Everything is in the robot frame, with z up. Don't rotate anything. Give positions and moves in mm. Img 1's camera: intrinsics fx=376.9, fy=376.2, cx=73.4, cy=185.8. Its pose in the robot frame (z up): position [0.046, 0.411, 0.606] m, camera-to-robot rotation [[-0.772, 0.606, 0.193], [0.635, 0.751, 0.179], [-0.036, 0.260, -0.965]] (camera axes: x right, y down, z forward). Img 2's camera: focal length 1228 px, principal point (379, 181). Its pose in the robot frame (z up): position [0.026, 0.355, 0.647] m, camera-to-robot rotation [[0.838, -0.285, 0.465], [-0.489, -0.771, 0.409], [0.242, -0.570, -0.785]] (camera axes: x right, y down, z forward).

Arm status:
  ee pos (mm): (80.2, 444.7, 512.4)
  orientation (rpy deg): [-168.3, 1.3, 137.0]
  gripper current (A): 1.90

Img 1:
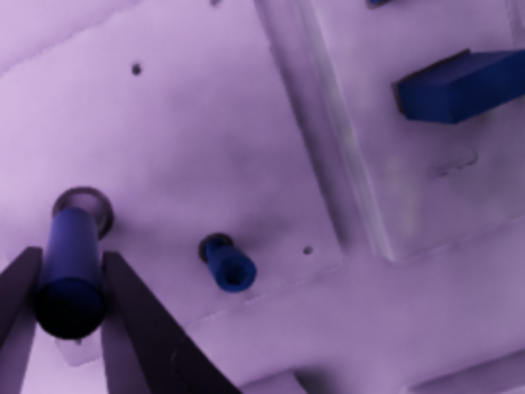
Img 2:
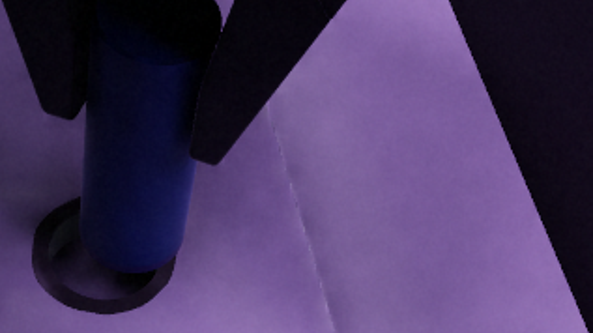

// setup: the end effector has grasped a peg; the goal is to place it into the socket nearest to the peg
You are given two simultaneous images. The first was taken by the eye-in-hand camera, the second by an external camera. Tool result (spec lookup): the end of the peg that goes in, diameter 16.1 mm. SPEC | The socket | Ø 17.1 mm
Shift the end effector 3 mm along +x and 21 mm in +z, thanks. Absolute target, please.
(83.2, 444.7, 533.4)
